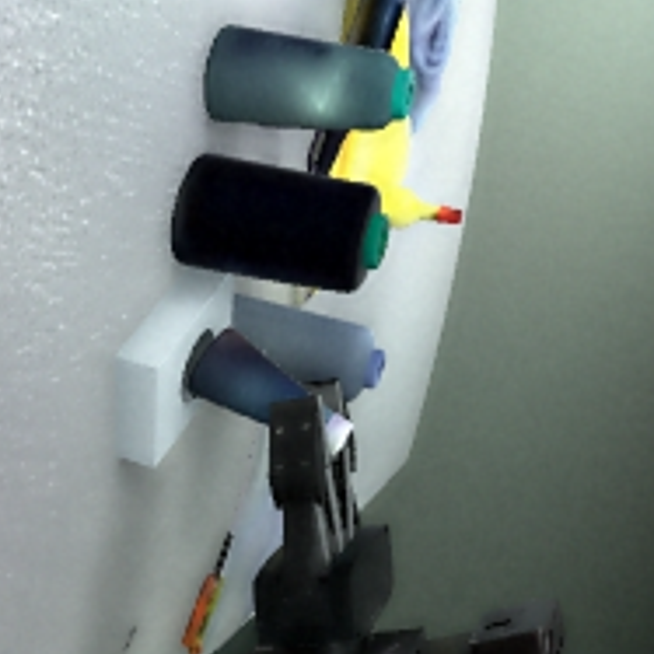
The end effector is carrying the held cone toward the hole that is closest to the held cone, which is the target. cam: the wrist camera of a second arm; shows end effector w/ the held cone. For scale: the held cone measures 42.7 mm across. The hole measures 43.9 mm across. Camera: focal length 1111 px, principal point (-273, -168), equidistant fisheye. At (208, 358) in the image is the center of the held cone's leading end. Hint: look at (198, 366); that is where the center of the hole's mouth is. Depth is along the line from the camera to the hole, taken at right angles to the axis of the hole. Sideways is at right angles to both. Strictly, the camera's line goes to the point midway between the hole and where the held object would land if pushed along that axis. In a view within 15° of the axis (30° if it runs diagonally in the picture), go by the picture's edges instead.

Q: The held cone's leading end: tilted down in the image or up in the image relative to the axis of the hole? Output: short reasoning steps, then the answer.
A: Leading end at (208, 358)
50 mm back along its center line: (282, 403)
If it were straight, that would be at (292, 379)
The difference has a component of 26.5 px down in the image
At about 1.89 px/mm, that's 26.5 / 1.89 = 14.0 mm
Its rear end leans asin(14.0 / 50) = 16° that way, so its leading end points up in the image
Answer: up
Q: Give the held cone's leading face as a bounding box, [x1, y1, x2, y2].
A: [185, 325, 231, 390]
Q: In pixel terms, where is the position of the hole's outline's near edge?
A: (185, 363)
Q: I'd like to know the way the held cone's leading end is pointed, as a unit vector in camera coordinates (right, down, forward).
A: [-0.60, -0.29, 0.74]
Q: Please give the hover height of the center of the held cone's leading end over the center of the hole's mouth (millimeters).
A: 7.1 mm
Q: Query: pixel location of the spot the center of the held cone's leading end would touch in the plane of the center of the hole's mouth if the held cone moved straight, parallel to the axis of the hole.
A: (197, 355)
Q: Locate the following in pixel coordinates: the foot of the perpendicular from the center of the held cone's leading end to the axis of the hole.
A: (209, 369)
